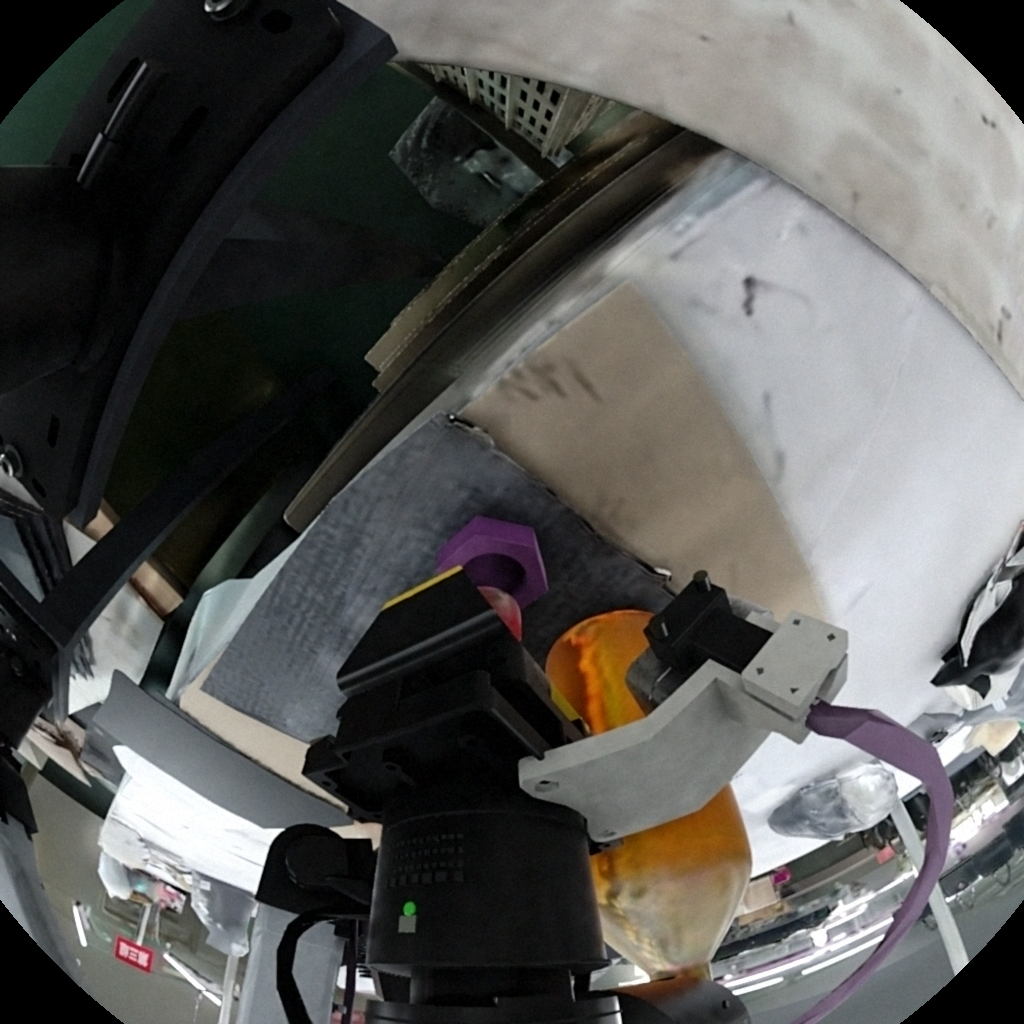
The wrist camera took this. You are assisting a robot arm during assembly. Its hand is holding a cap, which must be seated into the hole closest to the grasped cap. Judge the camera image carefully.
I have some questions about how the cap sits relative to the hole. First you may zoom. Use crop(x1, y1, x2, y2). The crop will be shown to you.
crop(440, 530, 570, 660)
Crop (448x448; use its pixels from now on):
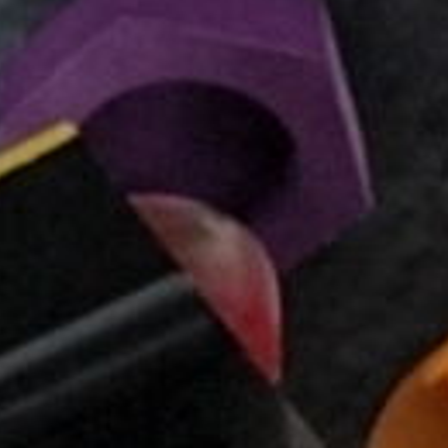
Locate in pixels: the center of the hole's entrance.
(182, 174)
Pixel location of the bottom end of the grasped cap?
(153, 290)
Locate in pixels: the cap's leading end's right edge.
(276, 292)
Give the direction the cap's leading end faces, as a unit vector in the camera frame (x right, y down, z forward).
[-0.03, -0.42, 0.91]
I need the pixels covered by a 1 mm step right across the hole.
6.9
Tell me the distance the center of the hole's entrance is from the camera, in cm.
22.1 cm
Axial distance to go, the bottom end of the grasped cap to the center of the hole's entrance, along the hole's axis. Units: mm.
25 mm
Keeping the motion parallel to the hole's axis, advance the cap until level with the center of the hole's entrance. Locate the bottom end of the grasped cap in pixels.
(157, 171)
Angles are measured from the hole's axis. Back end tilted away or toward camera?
toward
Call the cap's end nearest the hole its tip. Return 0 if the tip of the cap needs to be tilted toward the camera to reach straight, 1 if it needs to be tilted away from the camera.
0
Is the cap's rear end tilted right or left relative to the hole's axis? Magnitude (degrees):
Left, 0.4°
